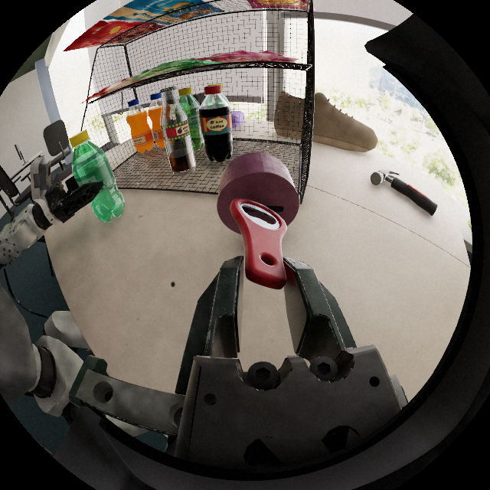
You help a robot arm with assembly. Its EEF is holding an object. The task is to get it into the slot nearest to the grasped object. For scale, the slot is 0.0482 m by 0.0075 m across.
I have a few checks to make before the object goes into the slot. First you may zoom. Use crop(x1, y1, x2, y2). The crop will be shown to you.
crop(170, 130, 370, 330)
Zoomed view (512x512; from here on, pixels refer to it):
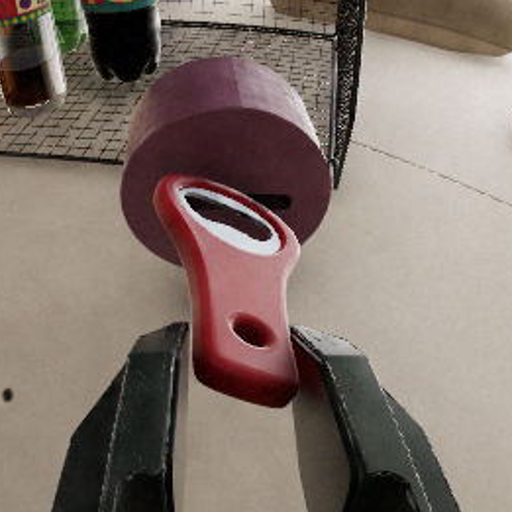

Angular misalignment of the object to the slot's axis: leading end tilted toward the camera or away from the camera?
Away

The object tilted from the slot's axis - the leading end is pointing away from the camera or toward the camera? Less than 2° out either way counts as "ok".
Away

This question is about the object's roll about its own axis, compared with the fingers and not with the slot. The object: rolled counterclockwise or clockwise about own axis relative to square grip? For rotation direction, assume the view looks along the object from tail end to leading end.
Clockwise

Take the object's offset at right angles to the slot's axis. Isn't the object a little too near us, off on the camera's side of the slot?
Yes

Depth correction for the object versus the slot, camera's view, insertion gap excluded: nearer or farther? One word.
farther

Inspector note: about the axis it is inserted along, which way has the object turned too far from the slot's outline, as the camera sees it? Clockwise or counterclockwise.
clockwise
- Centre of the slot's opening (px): (227, 201)
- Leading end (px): (224, 191)
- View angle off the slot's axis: 39°
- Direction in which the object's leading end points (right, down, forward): [0.01, -0.54, 0.84]
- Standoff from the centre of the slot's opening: 8 mm
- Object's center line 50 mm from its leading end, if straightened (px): (236, 304)
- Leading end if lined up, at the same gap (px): (228, 214)
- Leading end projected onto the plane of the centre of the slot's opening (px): (223, 178)
